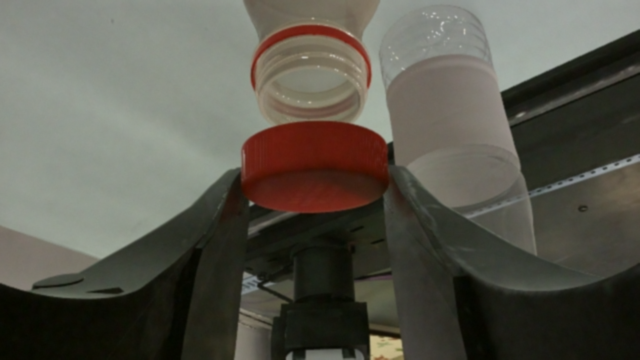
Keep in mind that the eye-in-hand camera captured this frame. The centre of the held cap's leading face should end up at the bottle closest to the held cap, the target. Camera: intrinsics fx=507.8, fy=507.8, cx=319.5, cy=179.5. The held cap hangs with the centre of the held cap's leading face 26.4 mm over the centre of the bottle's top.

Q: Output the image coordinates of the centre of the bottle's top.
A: (311, 104)
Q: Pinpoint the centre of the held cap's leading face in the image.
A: (314, 152)
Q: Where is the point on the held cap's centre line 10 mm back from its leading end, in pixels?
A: (315, 186)
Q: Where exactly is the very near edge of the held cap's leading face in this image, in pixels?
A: (314, 120)
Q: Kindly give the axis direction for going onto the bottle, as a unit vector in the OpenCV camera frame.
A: [-0.02, -0.84, 0.55]
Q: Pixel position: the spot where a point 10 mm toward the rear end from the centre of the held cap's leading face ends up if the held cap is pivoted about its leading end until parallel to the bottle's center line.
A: (314, 183)
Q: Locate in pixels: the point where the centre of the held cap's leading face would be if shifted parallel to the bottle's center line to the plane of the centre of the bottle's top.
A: (312, 82)
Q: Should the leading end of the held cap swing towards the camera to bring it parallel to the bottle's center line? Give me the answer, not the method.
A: No
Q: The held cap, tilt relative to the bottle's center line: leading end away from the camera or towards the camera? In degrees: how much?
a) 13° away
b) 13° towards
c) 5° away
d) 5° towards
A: b
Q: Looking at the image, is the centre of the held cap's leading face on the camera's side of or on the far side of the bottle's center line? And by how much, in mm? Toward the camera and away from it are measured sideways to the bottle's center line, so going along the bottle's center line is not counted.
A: Camera's side, 10 mm
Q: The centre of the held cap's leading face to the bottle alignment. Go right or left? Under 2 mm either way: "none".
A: none
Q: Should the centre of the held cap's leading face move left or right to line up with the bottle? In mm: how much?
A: Left, 1 mm
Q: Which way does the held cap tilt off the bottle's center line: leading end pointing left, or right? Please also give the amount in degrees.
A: Left, 1°
